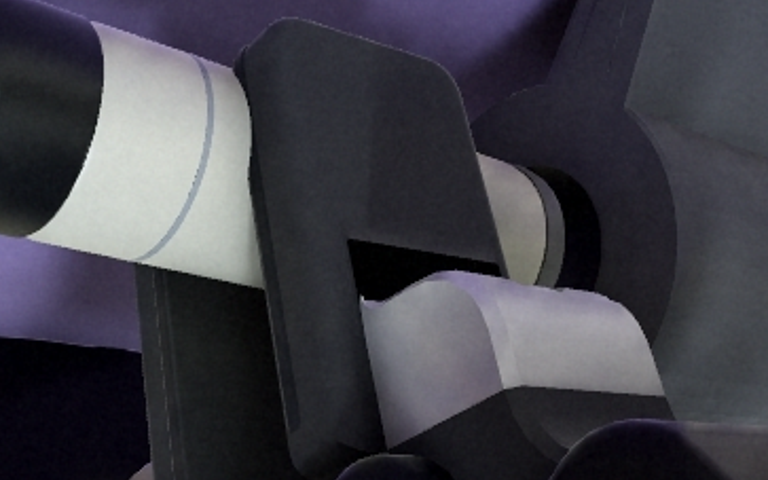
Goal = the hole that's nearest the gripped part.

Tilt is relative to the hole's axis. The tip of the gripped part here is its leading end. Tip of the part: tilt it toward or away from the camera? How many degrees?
Away, 2.9°

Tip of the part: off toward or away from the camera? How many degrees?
Toward, 2.9°

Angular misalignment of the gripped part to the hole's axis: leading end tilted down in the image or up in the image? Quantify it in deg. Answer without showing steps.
2.9 degrees down

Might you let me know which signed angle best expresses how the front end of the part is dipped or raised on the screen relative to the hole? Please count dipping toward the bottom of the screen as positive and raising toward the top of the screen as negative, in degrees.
+2.9°

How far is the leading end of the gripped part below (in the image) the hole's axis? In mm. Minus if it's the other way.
0.3

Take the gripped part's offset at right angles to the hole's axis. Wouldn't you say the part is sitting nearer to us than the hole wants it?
Yes

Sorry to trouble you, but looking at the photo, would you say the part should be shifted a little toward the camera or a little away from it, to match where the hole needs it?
away
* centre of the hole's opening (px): [529, 253]
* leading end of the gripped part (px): [502, 251]
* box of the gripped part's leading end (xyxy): [443, 167, 567, 337]
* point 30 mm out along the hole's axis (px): [320, 211]
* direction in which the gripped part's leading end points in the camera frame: [0.75, 0.25, 0.61]
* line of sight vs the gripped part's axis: 46.2 degrees
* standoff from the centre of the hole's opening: 7.2 mm
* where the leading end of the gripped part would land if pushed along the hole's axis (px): [546, 260]
